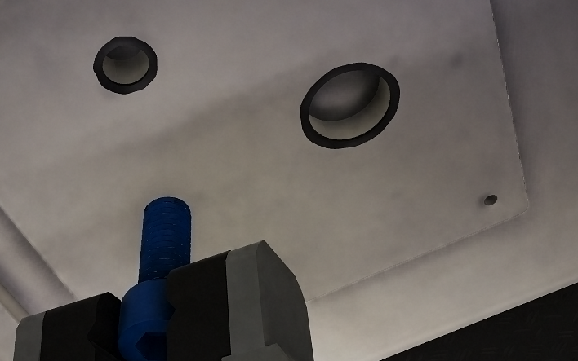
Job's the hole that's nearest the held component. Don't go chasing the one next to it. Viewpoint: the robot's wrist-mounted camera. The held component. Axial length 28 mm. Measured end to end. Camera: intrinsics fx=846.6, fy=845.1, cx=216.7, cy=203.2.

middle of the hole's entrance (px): x=126, y=65
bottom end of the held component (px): x=167, y=214
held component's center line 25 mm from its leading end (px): x=161, y=330
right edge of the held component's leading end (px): x=191, y=212
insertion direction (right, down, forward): [-0.18, -0.65, 0.74]
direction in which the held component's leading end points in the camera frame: [-0.01, -0.69, 0.73]
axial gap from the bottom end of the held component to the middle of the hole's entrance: 35 mm
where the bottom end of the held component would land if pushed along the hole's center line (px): x=143, y=100
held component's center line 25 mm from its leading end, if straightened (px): x=191, y=324

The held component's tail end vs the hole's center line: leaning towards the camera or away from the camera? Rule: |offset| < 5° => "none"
none

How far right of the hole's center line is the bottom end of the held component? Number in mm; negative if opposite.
2

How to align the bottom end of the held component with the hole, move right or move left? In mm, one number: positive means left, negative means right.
2

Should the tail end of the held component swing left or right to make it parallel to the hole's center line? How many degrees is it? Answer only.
right, 10.3°

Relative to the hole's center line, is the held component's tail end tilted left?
yes

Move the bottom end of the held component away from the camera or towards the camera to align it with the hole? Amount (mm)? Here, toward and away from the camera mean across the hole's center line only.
towards, 9 mm

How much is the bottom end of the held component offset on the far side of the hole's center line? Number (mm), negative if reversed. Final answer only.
9
